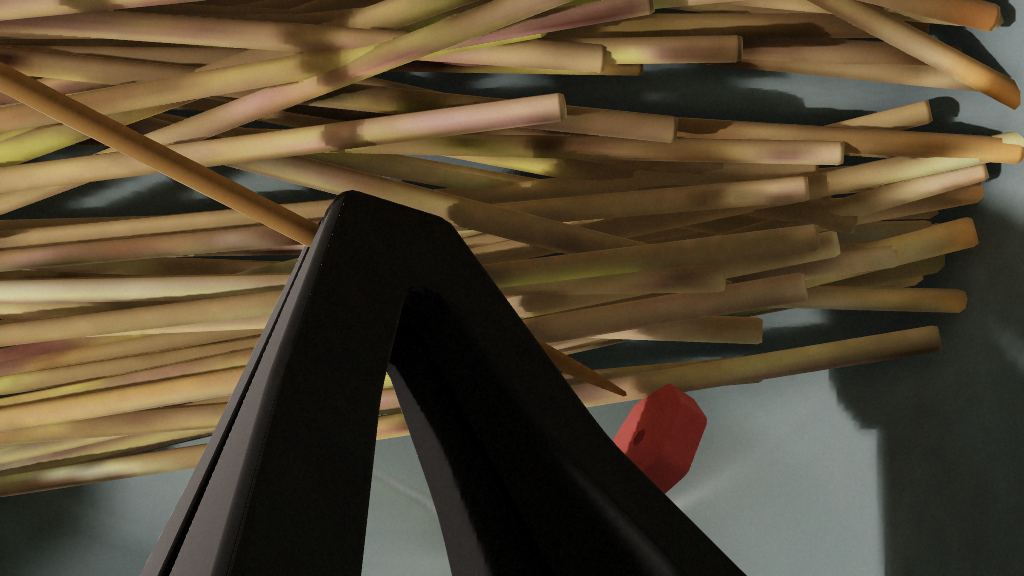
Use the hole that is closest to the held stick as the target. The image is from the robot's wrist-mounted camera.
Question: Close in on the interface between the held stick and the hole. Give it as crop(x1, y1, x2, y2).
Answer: crop(570, 340, 700, 470)
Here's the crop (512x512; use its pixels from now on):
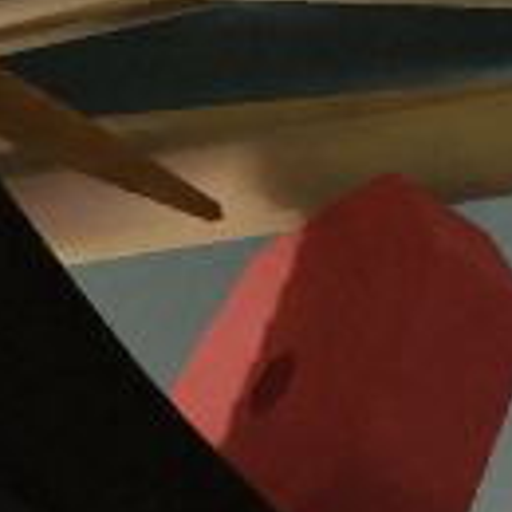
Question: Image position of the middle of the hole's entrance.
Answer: (272, 383)
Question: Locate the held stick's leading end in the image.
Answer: (224, 217)
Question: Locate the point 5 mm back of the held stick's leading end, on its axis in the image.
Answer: (90, 150)
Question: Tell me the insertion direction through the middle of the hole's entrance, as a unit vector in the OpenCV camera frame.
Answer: [0.80, 0.55, 0.23]
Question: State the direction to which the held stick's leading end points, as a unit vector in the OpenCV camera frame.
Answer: [0.83, 0.44, 0.34]
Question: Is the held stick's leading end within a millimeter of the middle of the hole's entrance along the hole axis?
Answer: No
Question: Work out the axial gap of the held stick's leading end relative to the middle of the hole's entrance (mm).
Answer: 3.0
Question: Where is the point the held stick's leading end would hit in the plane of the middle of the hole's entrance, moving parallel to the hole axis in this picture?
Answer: (301, 269)
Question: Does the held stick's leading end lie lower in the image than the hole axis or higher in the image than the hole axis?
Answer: Higher
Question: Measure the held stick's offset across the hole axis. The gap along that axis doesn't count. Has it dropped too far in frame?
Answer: No
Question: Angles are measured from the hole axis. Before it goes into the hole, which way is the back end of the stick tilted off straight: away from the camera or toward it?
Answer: The back end is tilted 6° toward the camera.
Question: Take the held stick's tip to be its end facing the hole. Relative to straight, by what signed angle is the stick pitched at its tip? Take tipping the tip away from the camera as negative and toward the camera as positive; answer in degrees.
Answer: -6°
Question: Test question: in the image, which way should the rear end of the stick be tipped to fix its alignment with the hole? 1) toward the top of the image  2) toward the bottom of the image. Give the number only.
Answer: 1
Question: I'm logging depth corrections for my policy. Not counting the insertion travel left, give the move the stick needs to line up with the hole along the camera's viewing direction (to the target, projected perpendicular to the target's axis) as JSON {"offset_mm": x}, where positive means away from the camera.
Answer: {"offset_mm": -3.1}
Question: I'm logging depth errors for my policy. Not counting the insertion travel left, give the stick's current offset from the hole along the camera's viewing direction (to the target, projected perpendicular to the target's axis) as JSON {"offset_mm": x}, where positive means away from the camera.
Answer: {"offset_mm": 3.1}
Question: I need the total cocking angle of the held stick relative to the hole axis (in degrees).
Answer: 9
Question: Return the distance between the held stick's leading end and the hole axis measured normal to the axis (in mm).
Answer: 4.5
